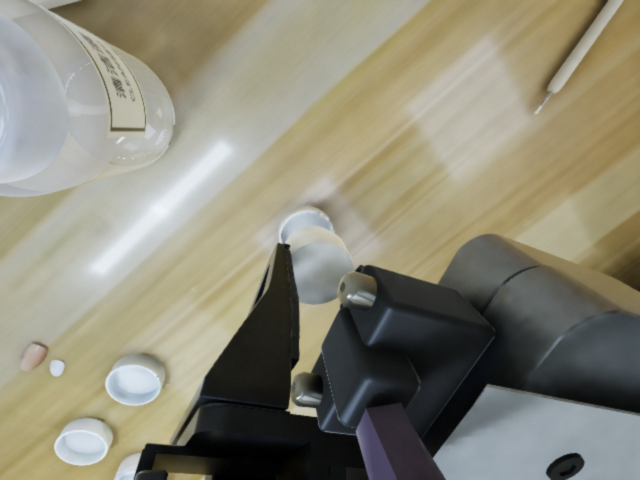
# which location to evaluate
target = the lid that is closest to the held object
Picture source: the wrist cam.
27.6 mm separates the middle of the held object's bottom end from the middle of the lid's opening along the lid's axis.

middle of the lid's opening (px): (307, 237)
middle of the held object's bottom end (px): (310, 251)
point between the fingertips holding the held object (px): (319, 263)
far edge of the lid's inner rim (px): (314, 260)
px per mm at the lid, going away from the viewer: 1.6
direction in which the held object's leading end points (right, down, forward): [-0.17, -0.42, 0.89]
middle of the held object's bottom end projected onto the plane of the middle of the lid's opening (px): (305, 233)

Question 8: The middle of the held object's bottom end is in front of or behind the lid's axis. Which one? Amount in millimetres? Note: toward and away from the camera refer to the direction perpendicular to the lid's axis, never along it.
in front, 3 mm

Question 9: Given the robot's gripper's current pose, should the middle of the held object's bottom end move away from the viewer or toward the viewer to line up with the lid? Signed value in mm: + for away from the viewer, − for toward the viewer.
3

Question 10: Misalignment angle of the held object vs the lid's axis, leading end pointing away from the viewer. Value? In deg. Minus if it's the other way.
-5

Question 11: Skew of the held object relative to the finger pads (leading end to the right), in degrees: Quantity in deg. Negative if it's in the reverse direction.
0
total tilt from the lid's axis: 5 deg
